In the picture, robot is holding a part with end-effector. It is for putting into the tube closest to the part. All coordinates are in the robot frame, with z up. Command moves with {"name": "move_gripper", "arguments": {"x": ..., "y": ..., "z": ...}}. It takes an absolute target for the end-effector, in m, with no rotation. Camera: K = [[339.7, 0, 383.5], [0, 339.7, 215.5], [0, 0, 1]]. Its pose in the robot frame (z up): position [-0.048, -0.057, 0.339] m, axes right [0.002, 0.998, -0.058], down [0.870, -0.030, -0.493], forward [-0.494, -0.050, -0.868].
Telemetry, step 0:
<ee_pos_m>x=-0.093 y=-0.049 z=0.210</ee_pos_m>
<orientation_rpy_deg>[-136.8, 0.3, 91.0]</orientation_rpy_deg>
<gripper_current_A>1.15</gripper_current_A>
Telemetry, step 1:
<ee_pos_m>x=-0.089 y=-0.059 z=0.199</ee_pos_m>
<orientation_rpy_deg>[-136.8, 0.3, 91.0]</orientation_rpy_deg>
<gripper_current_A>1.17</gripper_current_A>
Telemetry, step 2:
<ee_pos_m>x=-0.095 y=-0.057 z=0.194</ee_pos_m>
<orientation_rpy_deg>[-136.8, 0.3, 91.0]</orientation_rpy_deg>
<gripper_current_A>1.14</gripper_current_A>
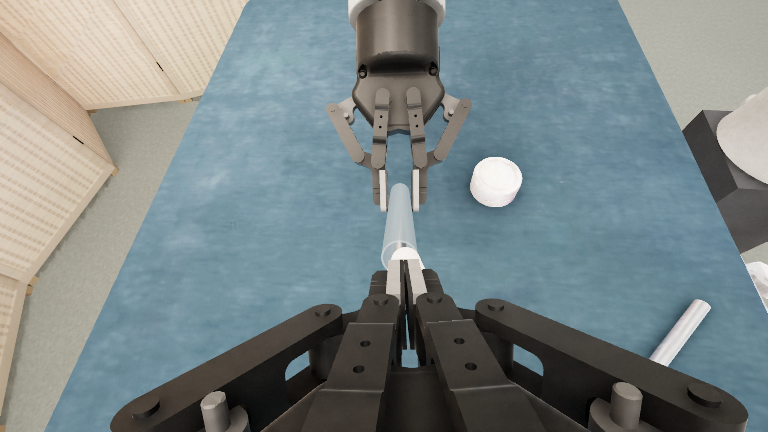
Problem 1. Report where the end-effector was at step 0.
x=-0.093 y=-0.049 z=0.210
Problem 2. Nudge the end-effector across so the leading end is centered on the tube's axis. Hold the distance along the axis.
{"name": "move_gripper", "arguments": {"x": -0.093, "y": -0.060, "z": 0.192}}
